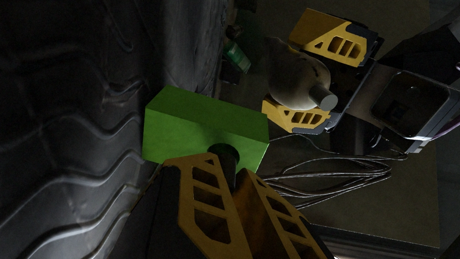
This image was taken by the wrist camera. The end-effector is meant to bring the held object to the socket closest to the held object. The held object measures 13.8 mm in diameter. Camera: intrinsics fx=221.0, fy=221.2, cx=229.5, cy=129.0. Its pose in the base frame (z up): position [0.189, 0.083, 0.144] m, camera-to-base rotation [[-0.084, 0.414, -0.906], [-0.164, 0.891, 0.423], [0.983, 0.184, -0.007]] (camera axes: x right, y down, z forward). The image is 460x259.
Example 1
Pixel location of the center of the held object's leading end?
[223, 161]

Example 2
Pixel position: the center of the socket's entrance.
[222, 157]

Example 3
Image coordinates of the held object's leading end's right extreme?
[236, 162]

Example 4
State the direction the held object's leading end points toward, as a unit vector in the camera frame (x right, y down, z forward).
[0.03, -0.65, 0.76]

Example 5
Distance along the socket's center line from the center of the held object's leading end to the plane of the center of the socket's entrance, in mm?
4.0 mm

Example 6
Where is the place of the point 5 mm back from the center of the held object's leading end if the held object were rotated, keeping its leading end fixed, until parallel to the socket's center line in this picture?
[222, 167]

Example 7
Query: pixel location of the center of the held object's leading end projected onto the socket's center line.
[221, 161]

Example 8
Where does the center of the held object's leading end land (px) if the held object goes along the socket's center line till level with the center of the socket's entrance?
[224, 156]

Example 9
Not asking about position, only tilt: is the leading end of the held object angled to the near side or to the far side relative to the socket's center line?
near side

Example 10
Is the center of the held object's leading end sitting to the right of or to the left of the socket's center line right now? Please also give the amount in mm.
right, 0.9 mm

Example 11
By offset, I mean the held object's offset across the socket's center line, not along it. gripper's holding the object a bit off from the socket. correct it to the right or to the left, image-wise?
to the left

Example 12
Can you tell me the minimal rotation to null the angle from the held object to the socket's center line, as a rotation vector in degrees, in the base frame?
[-1, 6, -8]

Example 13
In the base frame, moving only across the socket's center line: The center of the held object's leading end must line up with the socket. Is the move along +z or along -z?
-z

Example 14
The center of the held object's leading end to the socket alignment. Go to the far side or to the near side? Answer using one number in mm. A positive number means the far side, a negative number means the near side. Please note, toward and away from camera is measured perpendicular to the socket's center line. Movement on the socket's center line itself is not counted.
0.7

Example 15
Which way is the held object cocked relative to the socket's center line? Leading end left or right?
left

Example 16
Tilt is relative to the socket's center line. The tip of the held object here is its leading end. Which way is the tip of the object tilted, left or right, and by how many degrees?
Left, 6 degrees

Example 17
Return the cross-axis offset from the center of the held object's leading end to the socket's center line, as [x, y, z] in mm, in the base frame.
[-0.1, 0.6, -0.9]
